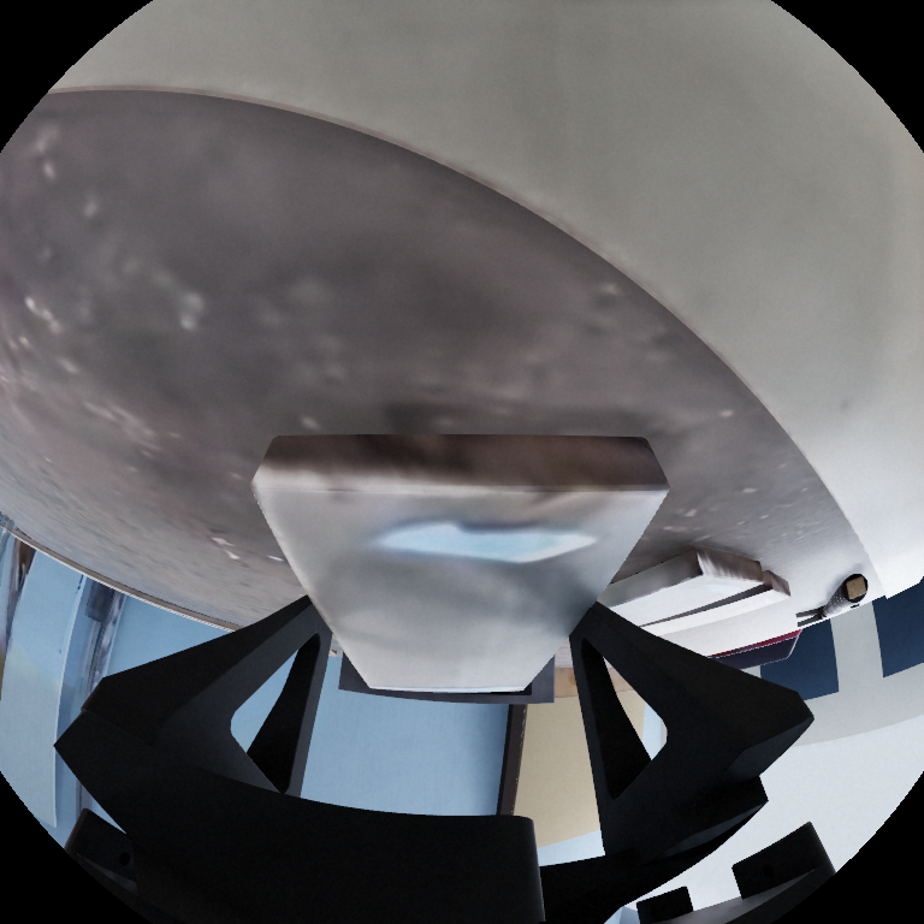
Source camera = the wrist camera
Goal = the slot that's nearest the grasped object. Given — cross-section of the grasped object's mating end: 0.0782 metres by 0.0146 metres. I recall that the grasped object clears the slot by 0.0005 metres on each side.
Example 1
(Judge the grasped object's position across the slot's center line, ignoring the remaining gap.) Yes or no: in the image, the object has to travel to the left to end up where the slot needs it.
No

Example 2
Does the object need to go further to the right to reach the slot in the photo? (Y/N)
Y

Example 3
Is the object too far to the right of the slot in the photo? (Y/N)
N

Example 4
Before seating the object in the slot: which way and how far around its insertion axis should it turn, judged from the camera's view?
clockwise 1.8°

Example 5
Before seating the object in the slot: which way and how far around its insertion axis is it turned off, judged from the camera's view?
counterclockwise 1.8°

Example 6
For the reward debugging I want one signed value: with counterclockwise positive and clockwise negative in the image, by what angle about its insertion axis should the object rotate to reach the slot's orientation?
-1.8°

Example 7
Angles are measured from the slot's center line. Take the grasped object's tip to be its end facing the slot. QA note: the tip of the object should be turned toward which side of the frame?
Left

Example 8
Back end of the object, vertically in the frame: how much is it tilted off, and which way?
13.4°, up
